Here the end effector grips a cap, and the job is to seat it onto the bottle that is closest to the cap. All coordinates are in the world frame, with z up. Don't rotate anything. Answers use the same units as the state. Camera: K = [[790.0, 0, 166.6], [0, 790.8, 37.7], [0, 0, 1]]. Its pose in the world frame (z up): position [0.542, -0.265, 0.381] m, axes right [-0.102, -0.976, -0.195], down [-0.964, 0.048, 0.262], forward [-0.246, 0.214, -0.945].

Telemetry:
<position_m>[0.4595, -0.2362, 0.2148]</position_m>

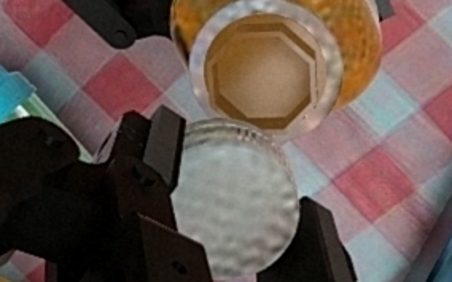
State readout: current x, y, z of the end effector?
[0.4595, -0.2362, 0.2148]
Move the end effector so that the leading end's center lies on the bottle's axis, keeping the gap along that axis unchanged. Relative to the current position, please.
[0.0176, -0.0092, 0.0000]
